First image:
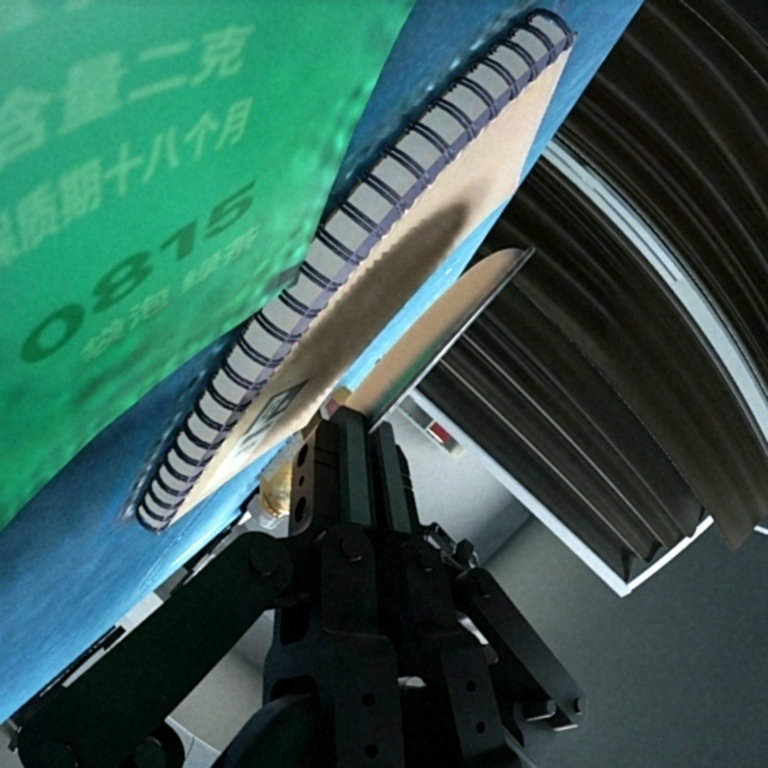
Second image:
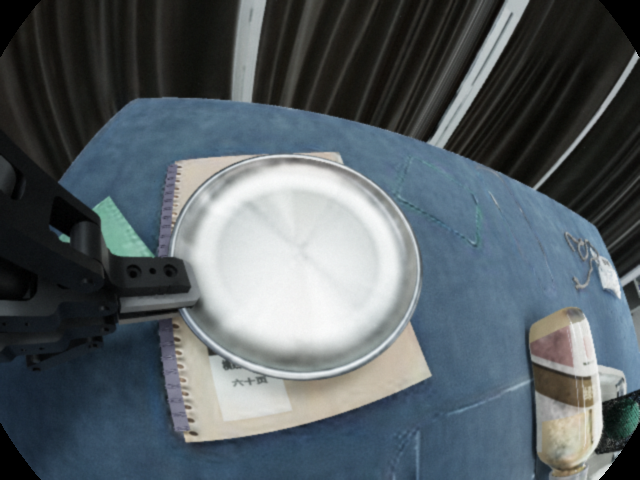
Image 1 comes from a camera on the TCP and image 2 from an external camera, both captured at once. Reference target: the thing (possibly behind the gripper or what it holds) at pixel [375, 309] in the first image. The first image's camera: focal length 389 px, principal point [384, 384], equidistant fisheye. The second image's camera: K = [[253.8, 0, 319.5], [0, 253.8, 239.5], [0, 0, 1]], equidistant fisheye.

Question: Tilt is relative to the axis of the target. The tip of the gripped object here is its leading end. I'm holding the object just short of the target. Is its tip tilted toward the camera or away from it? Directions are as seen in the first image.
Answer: Away from the camera.
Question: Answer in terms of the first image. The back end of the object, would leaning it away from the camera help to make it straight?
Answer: Yes
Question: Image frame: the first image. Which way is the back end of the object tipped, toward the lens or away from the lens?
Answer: Toward the lens
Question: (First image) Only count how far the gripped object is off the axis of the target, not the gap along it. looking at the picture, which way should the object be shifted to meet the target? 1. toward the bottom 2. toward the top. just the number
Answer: 2
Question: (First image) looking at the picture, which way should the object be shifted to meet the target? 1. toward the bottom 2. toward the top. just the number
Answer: 2
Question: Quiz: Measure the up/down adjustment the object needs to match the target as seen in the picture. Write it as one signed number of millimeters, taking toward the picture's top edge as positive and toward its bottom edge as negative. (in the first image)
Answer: +7 mm
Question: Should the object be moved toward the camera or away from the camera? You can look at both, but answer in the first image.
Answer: toward the camera
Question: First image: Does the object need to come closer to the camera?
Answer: Yes.
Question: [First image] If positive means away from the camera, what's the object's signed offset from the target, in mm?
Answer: +13 mm
